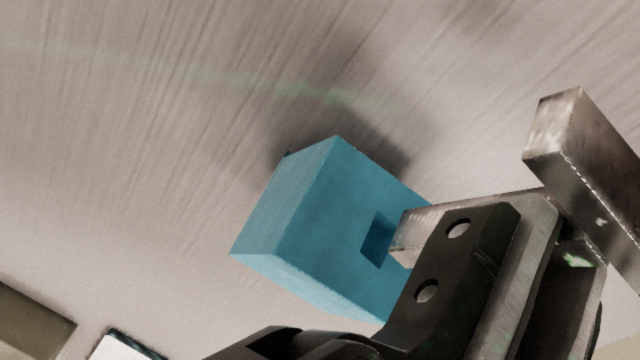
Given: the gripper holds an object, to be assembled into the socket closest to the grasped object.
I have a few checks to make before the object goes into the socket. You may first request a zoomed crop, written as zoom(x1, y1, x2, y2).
zoom(290, 160, 430, 300)
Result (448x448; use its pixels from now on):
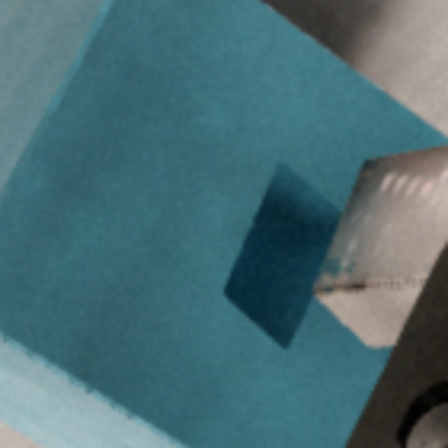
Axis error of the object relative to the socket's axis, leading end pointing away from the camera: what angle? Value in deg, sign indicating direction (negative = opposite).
-4
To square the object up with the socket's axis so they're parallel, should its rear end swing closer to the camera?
Yes
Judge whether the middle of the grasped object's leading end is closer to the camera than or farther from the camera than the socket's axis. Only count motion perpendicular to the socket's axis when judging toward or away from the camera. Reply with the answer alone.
Closer
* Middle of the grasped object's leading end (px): (365, 253)
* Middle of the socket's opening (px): (283, 255)
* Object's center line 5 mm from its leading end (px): (402, 250)
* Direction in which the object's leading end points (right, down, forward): [-0.50, 0.14, 0.86]
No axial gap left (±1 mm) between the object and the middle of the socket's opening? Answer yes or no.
No
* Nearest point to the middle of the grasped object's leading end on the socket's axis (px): (413, 249)
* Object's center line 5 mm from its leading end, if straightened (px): (399, 251)
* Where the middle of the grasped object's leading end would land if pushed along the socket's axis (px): (239, 258)
